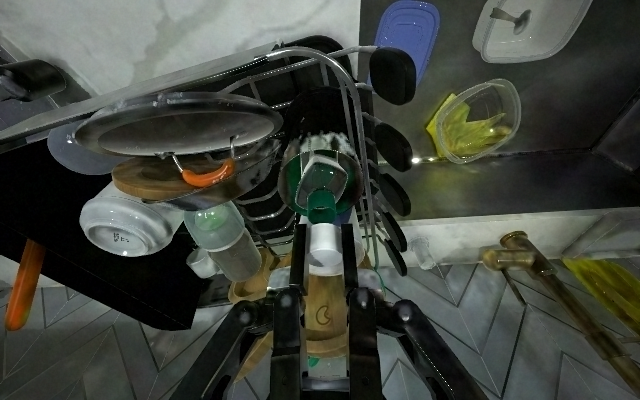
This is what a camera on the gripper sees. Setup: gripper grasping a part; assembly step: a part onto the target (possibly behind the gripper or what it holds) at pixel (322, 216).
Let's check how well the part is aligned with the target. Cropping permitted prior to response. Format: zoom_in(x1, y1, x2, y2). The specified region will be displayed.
zoom_in(270, 190, 370, 290)
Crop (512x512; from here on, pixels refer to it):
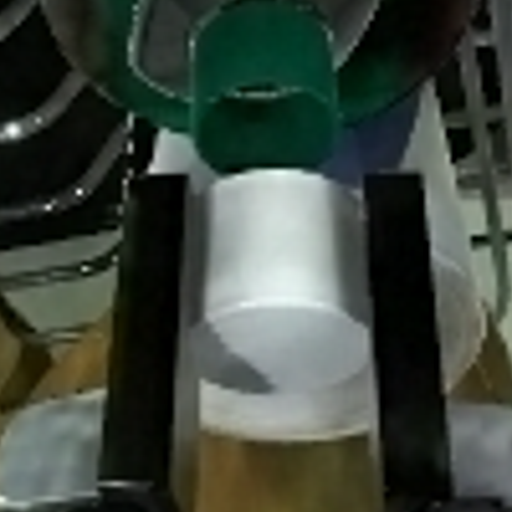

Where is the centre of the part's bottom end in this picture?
x=273, y=222

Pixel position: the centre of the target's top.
x=266, y=133

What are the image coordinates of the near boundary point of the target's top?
x=263, y=78

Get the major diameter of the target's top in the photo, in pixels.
151 px

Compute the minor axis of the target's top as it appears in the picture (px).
104 px

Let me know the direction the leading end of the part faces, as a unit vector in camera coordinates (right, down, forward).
[-0.01, -0.74, 0.67]

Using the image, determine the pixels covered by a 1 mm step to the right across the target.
7.4

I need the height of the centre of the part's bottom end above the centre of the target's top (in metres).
0.013 m

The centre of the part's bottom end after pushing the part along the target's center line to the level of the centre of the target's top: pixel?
x=270, y=147

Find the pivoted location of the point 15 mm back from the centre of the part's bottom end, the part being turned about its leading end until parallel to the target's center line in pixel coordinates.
x=279, y=322

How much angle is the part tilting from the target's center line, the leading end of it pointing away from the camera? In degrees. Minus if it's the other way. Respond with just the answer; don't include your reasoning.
-6.2

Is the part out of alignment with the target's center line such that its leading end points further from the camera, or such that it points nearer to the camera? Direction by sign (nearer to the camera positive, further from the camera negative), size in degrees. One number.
+6.2

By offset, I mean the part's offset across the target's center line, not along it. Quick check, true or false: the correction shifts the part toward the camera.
True

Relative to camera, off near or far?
Far
